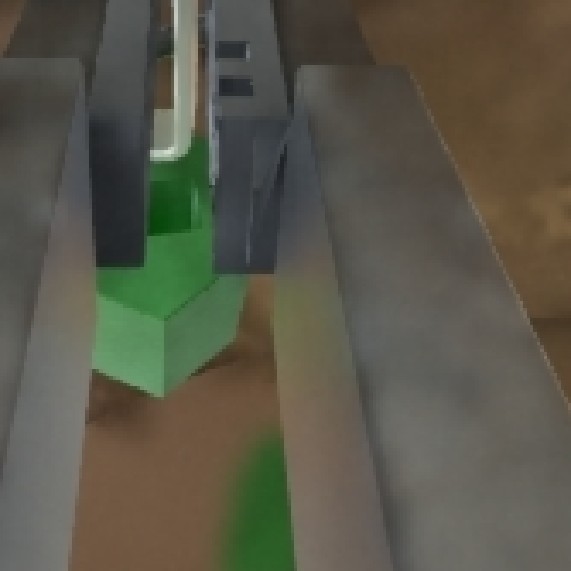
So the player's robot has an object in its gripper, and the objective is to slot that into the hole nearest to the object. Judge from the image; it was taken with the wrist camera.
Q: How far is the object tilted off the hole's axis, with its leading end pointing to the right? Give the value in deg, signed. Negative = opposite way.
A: 1

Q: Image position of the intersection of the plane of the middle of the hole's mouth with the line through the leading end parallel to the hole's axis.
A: (143, 191)

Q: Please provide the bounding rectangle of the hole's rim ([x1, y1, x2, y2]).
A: [96, 176, 203, 242]

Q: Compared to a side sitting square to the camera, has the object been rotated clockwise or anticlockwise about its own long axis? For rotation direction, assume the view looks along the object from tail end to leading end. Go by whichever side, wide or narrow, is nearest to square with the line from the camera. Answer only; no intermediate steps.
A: clockwise

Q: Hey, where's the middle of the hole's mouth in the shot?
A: (149, 208)

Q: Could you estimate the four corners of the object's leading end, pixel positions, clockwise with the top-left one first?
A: (105, 112), (186, 119), (180, 165), (95, 158)

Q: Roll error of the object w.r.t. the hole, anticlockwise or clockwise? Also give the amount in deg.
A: clockwise, 15°

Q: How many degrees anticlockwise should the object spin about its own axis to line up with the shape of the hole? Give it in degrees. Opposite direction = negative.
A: 15

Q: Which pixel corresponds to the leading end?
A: (141, 138)

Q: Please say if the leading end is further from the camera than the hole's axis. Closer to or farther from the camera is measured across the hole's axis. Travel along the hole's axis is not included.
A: yes

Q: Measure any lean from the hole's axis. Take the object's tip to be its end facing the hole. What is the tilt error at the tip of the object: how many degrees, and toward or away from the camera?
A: 8° toward the camera

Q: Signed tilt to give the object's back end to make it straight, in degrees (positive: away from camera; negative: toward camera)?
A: -8°

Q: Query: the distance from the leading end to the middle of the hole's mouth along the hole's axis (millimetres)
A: 17.3 mm
